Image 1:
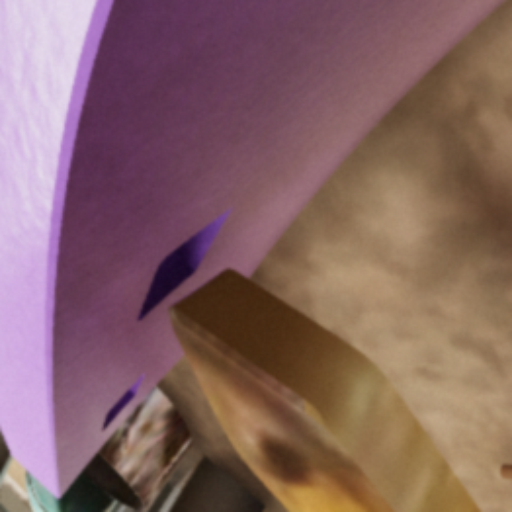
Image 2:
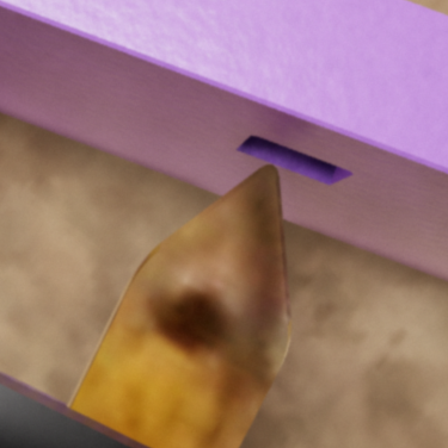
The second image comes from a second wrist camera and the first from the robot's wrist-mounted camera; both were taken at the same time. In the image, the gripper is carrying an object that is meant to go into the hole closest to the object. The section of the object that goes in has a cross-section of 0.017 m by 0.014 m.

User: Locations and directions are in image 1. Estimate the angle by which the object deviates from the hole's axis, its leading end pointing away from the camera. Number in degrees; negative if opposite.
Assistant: 0
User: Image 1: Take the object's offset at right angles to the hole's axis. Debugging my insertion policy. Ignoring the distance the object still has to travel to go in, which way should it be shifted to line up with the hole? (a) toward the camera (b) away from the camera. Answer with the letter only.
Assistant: a
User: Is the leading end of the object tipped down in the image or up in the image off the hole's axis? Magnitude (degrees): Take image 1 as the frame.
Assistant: up, 9 deg
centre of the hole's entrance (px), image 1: [180, 267]
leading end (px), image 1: [196, 288]
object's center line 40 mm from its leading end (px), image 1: [347, 473]
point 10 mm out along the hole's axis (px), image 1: [226, 310]
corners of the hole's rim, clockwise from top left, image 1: [160, 261], [232, 207], [195, 271], [135, 324]
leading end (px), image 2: [264, 173]
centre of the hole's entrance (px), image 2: [292, 160]
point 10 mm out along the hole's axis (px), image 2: [272, 213]
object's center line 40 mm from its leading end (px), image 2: [169, 376]
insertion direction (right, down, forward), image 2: [0.36, -0.93, 0.02]
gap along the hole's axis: 3.5 mm
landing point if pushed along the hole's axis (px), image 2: [271, 155]
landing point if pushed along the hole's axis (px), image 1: [181, 273]
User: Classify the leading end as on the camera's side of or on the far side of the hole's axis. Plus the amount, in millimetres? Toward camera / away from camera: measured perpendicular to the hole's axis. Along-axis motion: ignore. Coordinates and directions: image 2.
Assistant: far side, 1.1 mm
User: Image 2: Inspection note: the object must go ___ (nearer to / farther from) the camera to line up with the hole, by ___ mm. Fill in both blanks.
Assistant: Nearer to, 1.1 mm
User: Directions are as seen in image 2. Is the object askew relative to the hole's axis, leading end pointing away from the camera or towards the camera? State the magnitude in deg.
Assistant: away, 8 deg
